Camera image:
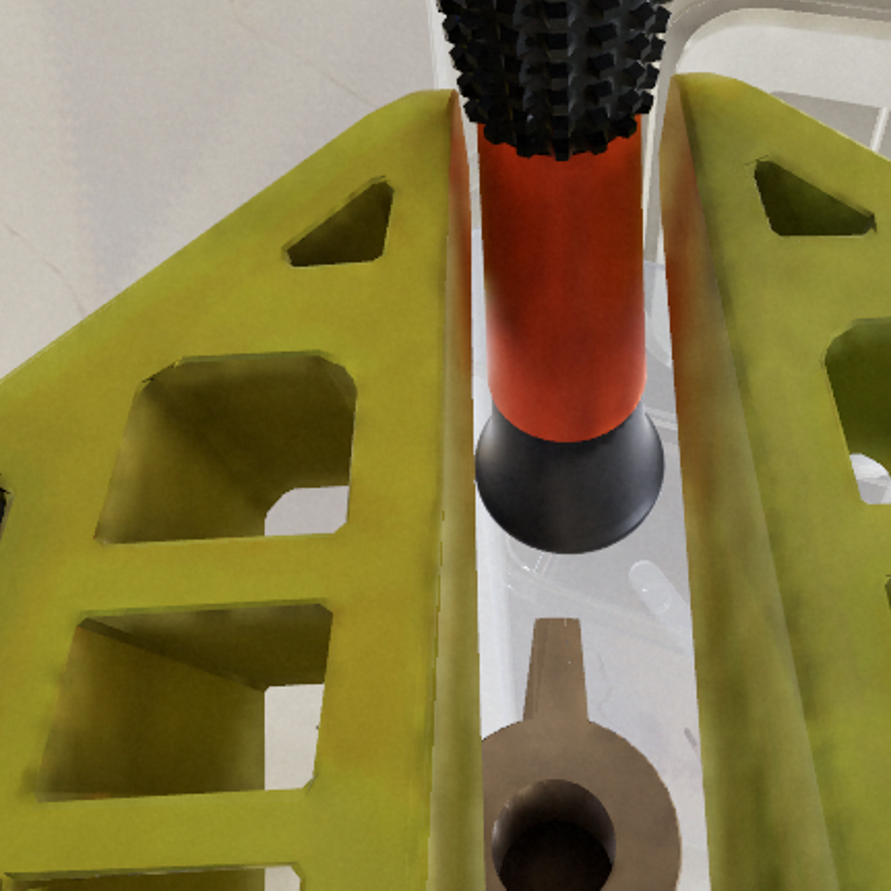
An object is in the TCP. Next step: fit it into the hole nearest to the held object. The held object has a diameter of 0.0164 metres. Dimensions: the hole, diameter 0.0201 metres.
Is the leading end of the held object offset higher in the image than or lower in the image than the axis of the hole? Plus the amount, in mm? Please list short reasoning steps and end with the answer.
Leading end at (569, 469), hole at (553, 844)
Gap along the axis ≈ 124.2 mm
Pushed straight in, it lands at (579, 855)
Its miss has a component of 11.9 px toward the bottom of the picture
Scale that way ≈ 6.67 px/mm
Offset = 11.9 / 6.67 = 1.8 mm
Answer: 1.8 mm lower
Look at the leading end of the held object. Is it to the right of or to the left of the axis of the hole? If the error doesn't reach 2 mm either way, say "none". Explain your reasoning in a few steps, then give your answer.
Leading end at (569, 469), hole at (553, 844)
Gap along the axis ≈ 124.2 mm
Pushed straight in, it lands at (579, 855)
Its miss has a component of 25.6 px right
Scale that way ≈ 6.21 px/mm
Offset = 25.6 / 6.21 = 4.1 mm
Answer: Right
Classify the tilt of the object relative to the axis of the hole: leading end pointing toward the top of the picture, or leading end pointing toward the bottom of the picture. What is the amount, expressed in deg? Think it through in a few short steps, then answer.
Leading end at (569, 469)
50 mm back along its center line: (557, 69)
If it were straight, that would be at (558, 36)
The difference has a component of 32.3 px toward the bottom of the picture
At about 11.95 px/mm, that's 32.3 / 11.95 = 2.7 mm
Its tail end leans asin(2.7 / 50) = 3° that way, so its leading end points toward the top of the picture
Answer: 3 degrees up
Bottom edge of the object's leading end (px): (570, 560)
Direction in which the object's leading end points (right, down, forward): [0.03, 0.60, 0.80]
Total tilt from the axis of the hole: 3 degrees
